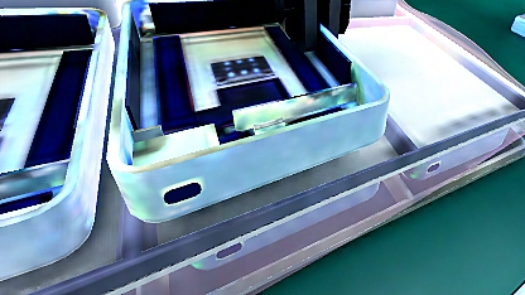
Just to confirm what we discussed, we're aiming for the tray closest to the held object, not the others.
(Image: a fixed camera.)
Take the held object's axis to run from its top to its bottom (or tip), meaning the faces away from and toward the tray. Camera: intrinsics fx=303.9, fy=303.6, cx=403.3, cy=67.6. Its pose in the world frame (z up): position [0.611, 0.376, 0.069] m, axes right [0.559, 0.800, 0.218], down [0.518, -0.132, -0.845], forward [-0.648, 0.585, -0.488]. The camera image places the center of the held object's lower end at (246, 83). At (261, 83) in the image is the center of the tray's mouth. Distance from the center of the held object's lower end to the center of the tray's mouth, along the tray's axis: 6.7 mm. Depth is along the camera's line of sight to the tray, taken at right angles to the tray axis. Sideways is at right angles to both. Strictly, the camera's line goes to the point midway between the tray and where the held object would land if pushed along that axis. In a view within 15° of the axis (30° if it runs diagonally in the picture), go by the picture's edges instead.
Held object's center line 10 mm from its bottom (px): (244, 61)
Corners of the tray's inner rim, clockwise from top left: (139, 29), (306, 22), (413, 150), (138, 253)
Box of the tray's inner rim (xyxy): [138, 22, 413, 253]
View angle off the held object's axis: 57°
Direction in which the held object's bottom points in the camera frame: [-0.15, 0.86, 0.49]
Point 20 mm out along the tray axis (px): (261, 43)
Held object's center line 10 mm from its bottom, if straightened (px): (245, 61)
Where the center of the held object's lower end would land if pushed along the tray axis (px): (247, 96)
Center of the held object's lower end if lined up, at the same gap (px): (261, 70)
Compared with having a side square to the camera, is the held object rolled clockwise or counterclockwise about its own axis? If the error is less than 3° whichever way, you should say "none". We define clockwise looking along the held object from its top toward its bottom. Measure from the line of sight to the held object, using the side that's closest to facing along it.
Counterclockwise
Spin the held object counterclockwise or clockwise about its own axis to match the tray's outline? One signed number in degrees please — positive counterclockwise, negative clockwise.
-1
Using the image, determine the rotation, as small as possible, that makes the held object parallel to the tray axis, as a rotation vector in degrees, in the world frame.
[-3, 3, 0]
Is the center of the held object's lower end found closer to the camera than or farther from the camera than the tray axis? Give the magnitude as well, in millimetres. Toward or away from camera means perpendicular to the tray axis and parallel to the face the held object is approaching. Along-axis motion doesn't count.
9 mm closer
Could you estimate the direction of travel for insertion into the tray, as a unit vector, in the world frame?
[0.00, 0.00, -1.00]
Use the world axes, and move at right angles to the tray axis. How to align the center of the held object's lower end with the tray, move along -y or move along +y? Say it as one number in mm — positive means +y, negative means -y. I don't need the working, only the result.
7
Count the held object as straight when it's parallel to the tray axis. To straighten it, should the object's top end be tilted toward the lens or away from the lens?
Toward the lens, 2 degrees.
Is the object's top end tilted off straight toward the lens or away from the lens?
Away from the lens, 2 degrees.
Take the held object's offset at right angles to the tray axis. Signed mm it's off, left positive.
6 mm
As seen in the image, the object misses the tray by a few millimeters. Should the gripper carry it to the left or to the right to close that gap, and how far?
To the right, 6 mm
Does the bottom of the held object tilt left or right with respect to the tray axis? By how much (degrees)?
3° right
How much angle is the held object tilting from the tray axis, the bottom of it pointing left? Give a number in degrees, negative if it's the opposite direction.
-3
